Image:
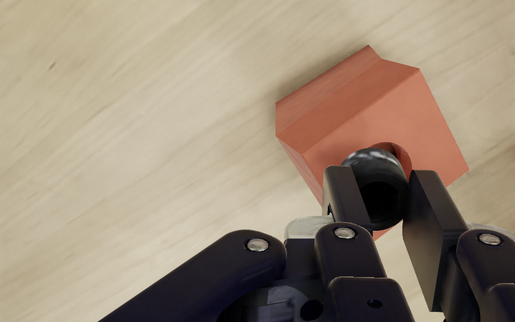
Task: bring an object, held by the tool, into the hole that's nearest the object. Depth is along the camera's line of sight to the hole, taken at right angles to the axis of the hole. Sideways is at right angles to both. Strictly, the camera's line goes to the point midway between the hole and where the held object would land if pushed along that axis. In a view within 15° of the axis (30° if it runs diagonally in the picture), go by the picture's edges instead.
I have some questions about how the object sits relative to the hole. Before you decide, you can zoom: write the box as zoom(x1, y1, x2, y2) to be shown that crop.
zoom(285, 60, 515, 290)
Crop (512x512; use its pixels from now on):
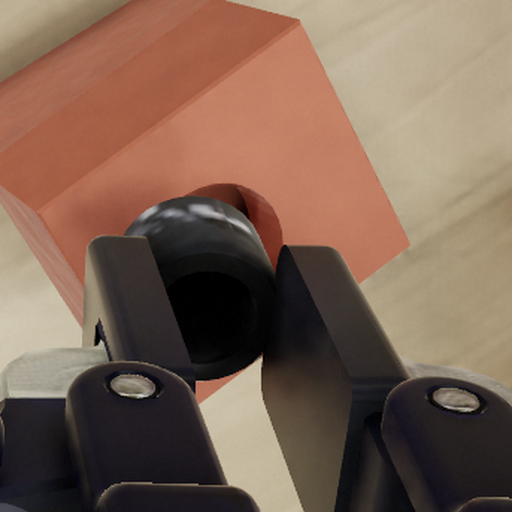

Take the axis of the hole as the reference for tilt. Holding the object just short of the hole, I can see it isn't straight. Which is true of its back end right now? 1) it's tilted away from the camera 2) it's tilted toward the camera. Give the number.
2

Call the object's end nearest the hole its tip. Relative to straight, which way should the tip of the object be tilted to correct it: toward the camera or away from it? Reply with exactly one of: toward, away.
toward

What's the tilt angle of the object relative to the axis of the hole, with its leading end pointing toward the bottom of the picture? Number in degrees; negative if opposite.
-16

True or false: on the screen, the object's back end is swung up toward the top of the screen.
False

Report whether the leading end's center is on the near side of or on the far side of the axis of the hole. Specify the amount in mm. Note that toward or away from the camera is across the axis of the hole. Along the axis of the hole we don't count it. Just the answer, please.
Near side, 11.9 mm

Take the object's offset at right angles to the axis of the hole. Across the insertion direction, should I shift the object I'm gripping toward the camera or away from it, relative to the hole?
I should shift it away from the camera.

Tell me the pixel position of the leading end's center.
[188, 263]

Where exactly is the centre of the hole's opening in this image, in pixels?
[213, 258]

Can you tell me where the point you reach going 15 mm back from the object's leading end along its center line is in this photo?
[202, 312]

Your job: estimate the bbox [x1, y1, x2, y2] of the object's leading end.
[115, 196, 262, 328]

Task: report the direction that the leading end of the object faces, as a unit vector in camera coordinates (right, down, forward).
[0.05, -0.39, 0.92]

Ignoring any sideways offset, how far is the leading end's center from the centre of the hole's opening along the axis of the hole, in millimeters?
13.4 mm

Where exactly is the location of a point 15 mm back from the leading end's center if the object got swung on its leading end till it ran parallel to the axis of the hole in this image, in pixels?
[242, 299]

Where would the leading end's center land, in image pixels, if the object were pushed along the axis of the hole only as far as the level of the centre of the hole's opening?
[146, 236]
